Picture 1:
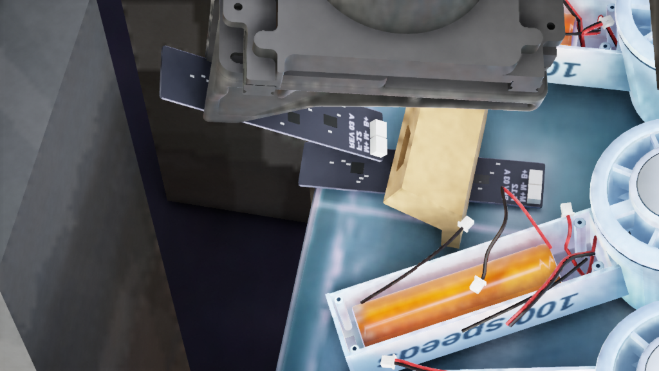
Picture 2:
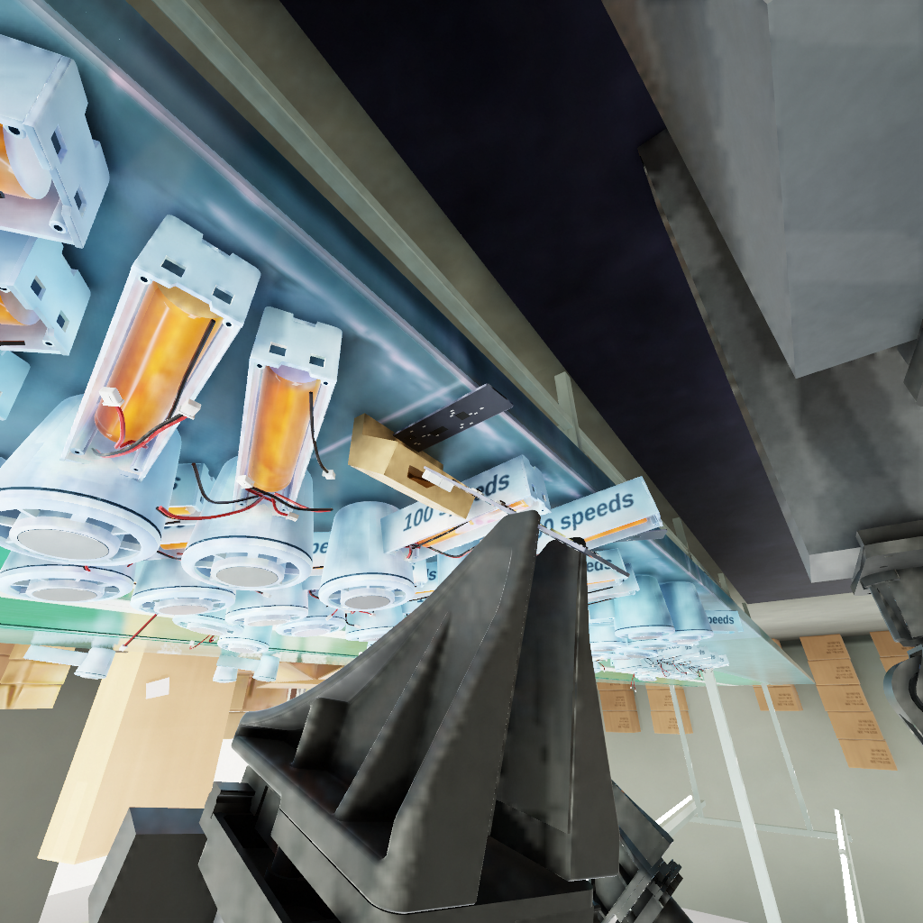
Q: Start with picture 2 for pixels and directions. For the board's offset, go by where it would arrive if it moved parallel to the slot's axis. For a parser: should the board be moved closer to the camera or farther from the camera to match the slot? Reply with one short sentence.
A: It should be moved closer to the camera.

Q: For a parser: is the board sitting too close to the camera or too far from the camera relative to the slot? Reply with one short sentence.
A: It is too far from the camera.

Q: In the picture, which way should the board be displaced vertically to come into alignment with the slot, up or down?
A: Down

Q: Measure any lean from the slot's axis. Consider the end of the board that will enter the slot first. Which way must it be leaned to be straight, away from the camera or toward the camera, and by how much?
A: Toward the camera, 17°

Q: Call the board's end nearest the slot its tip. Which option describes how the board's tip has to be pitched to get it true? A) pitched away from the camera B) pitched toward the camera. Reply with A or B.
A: B

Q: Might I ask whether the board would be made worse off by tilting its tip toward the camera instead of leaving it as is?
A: No

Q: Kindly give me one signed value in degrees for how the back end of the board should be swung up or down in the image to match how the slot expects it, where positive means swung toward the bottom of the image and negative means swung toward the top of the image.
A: -7°

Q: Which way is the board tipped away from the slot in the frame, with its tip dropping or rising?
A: rising

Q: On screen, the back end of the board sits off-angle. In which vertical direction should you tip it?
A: Up
